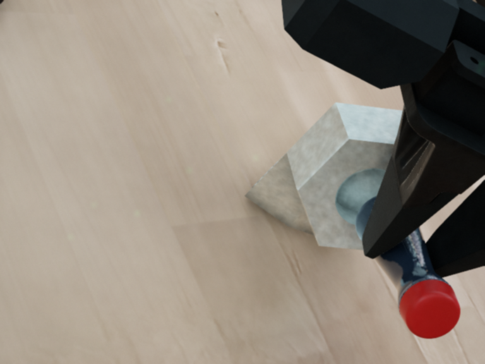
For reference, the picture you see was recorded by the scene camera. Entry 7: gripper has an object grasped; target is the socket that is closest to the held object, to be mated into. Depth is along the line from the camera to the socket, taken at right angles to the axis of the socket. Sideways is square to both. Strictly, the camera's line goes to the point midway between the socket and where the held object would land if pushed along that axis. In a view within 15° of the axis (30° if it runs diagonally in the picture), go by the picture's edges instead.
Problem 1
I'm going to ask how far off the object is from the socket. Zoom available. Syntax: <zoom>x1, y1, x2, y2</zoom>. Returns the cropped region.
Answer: <zoom>195, 74, 485, 364</zoom>
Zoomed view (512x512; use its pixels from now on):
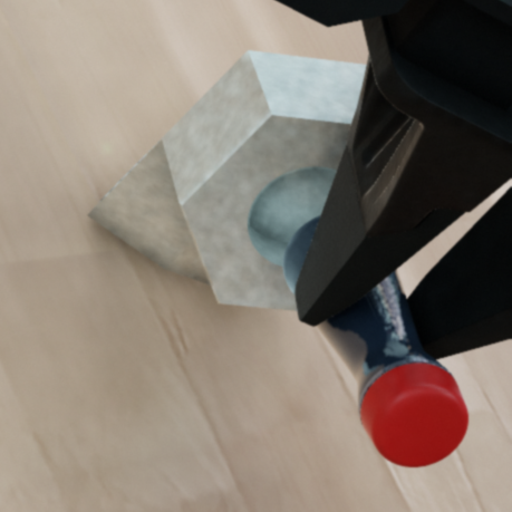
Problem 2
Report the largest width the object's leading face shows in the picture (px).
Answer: 108 px
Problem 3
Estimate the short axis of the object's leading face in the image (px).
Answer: 90 px
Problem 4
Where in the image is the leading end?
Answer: (334, 257)
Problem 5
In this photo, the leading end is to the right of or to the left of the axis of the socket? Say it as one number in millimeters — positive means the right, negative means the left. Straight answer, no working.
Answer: 2.4
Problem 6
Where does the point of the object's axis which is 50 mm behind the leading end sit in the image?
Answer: (402, 390)
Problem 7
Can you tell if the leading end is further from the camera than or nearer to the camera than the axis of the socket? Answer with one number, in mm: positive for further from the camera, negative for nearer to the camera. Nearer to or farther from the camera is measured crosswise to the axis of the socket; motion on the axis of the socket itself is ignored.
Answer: 7.4
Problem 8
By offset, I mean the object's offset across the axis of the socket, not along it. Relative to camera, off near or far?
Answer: Far
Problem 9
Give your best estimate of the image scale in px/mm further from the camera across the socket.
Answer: 3.9
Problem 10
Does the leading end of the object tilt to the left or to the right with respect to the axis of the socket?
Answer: left
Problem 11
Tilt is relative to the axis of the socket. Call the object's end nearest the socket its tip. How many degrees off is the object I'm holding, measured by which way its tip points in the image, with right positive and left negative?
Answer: -3°
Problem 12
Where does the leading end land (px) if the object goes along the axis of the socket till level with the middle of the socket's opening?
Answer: (328, 241)
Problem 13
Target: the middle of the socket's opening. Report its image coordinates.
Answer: (307, 218)
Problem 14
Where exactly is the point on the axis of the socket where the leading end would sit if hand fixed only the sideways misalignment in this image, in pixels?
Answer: (313, 234)
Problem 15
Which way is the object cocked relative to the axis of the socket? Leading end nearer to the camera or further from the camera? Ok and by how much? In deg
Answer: further, 4°
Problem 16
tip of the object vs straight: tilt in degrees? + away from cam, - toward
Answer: +4°
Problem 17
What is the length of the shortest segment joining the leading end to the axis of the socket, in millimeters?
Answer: 7.8 mm
